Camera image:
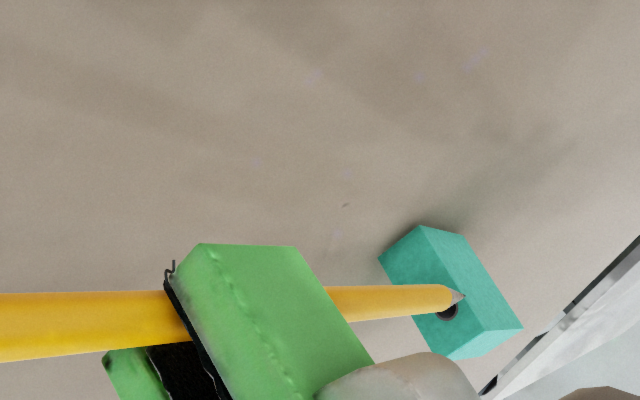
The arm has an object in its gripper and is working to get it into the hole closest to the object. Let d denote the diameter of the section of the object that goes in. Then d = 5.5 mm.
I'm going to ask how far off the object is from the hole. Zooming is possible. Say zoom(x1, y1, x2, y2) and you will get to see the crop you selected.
zoom(400, 240, 530, 370)
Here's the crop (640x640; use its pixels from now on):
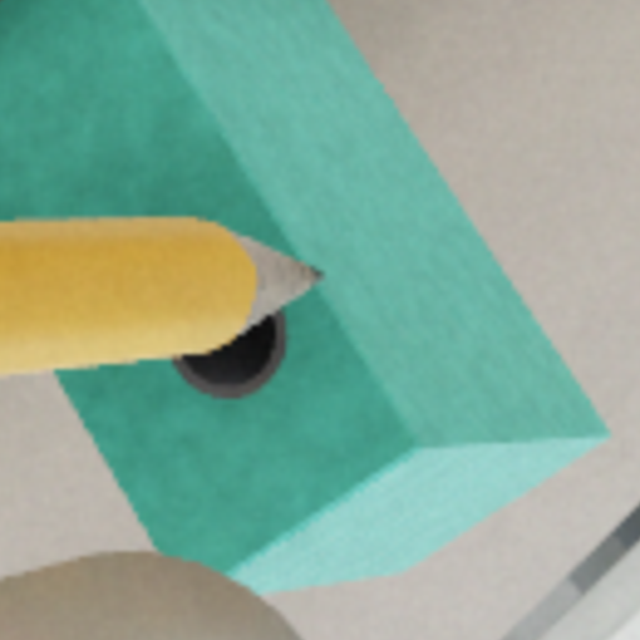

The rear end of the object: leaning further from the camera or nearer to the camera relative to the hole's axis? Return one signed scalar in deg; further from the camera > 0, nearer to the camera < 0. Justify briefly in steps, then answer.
If it were straight, the object would be seen about 22° from end-on
It's seen about 19° from end-on
Its rear end leans 22 - 19 = 3° nearer to the camera, so its leading end points further from the camera
Answer: -3

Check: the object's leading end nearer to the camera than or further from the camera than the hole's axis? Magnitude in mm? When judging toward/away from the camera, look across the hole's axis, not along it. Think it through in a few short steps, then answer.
Leading end at (319, 276), hole at (225, 332)
Gap along the axis ≈ 0.8 mm
Pushed straight in, it lands at (325, 276)
Its miss has a component of 99.6 px nearer to the camera
Scale that way ≈ 15.88 px/mm
Offset = 99.6 / 15.88 = 6.3 mm
Answer: 6.3 mm nearer

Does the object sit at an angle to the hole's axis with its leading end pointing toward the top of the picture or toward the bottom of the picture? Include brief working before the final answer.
Leading end at (319, 276)
30 mm back along its center line: (120, 289)
If it were straight, that would be at (96, 265)
The difference has a component of 23.8 px toward the bottom of the picture
At about 19.72 px/mm, that's 23.8 / 19.72 = 1.2 mm
Its rear end leans asin(1.2 / 30) = 2° that way, so its leading end points toward the top of the picture
Answer: up

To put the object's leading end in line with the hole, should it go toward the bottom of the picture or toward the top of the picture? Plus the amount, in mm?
3.5 mm down
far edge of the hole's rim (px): (176, 330)
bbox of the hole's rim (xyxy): [176, 279, 275, 386]
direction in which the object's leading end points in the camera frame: [0.52, 0.10, 0.85]
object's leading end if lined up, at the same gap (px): (220, 332)
